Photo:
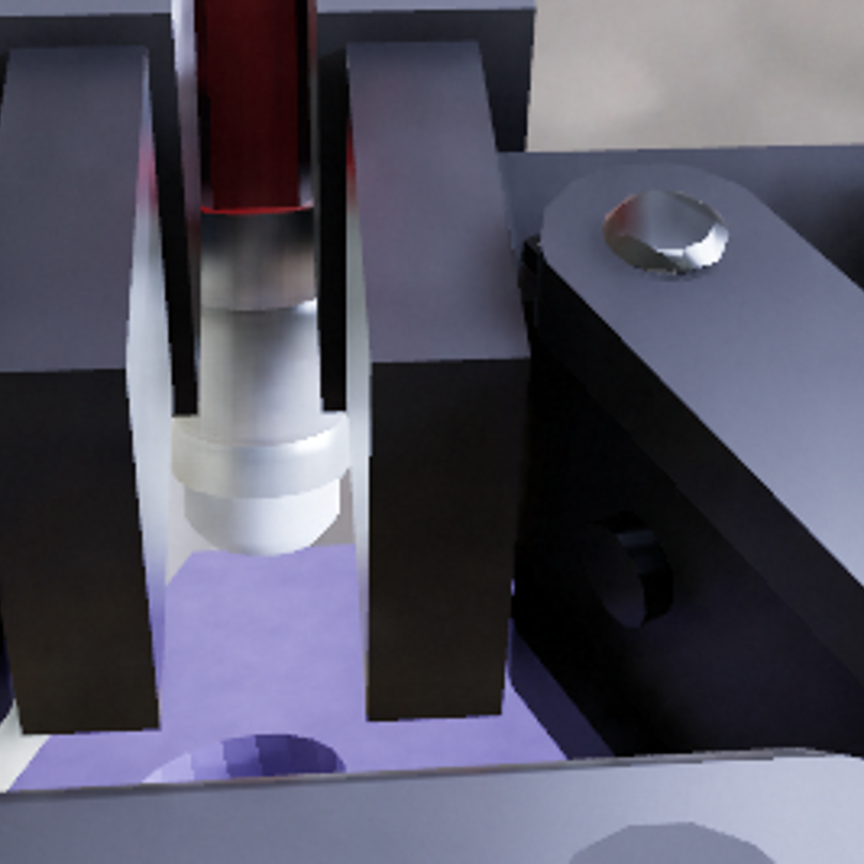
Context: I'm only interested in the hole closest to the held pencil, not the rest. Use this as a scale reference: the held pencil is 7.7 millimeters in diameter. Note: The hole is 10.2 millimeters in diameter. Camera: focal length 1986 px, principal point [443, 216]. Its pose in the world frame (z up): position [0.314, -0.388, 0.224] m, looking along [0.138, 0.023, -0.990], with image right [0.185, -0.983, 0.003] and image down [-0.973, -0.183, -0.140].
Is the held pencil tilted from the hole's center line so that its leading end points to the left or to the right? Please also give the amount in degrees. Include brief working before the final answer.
Leading end at [262, 529]
20 mm back along its center line: [249, 82]
If it were straight, that would be at [172, 88]
The difference has a component of 75.8 px to the right
At about 24.44 px/mm, that's 75.8 / 24.44 = 3.1 mm
Its rear end leans asin(3.1 / 20) = 9° that way, so its leading end points to the left
Final answer: 9° left
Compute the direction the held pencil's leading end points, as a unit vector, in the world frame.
[-0.90, -0.17, -0.41]
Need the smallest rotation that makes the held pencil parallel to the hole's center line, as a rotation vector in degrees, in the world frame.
[-4, 0, 8]
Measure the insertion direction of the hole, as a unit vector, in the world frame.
[-0.86, -0.33, -0.39]
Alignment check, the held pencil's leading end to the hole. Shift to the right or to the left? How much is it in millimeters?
3.6 mm left
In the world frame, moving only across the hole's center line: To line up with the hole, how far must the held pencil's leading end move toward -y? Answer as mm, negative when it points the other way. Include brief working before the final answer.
Move to the right ≈ -3.6 mm, along [0.40, -0.91, -0.11]
Move away from the viewer ≈ 0.2 mm, along [0.32, 0.25, -0.91]
y: -3.6 × -0.91 + 0.2 × 0.25 = 3.3 mm
Final answer: -3.3
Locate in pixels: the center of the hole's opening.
[234, 795]
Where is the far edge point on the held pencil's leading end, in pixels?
[255, 498]
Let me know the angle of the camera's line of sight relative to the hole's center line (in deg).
60
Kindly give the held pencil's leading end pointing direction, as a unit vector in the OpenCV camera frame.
[0.00, 0.96, 0.28]
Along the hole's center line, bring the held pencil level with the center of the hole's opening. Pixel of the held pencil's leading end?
[313, 777]
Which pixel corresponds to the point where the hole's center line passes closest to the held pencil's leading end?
[180, 547]
